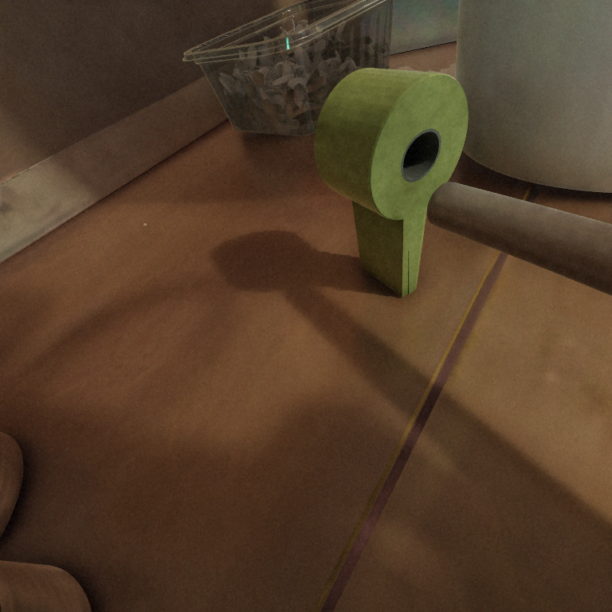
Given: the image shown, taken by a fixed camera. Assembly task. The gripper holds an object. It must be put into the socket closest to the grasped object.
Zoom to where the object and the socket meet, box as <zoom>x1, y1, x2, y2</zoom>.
<zoom>350, 50, 570, 270</zoom>
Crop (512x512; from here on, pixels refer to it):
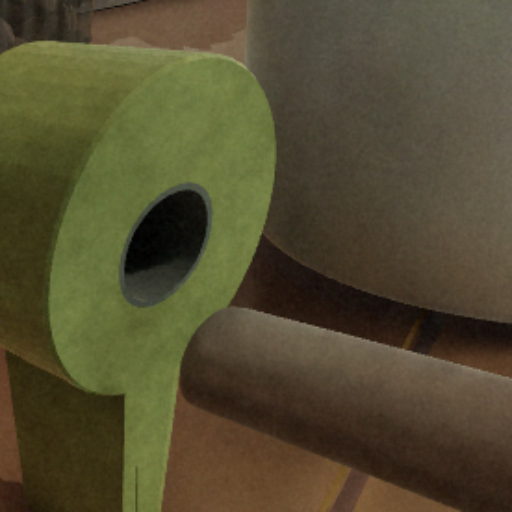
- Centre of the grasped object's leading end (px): [200, 352]
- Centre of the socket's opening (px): [166, 247]
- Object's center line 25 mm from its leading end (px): [424, 424]
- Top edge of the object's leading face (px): [221, 304]
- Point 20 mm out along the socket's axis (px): [316, 293]
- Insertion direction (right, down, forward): [-0.53, -0.55, 0.65]
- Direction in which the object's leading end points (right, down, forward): [-0.58, -0.50, 0.65]
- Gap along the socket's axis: 10.4 mm
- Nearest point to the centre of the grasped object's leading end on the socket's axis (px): [238, 269]
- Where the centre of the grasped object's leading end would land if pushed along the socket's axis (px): [134, 325]
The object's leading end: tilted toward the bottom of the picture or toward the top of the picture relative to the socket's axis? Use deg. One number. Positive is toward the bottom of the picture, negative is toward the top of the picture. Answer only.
3
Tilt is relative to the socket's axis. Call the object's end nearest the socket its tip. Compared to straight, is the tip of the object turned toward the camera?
Yes
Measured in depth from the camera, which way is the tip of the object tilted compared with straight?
Toward the camera
